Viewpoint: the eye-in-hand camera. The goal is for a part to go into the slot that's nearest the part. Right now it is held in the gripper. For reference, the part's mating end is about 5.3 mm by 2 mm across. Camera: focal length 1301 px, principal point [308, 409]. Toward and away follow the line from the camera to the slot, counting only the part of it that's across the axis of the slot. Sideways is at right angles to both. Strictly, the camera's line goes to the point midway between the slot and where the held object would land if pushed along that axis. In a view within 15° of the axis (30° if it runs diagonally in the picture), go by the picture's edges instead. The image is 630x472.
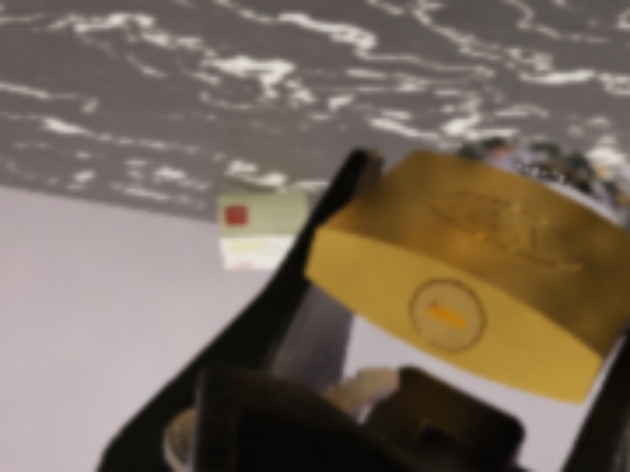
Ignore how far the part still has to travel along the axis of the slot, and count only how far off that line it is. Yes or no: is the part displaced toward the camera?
Yes
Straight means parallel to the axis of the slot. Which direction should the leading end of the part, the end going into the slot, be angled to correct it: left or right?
left
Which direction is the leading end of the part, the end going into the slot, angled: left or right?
right
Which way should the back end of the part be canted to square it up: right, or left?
It should be canted right.
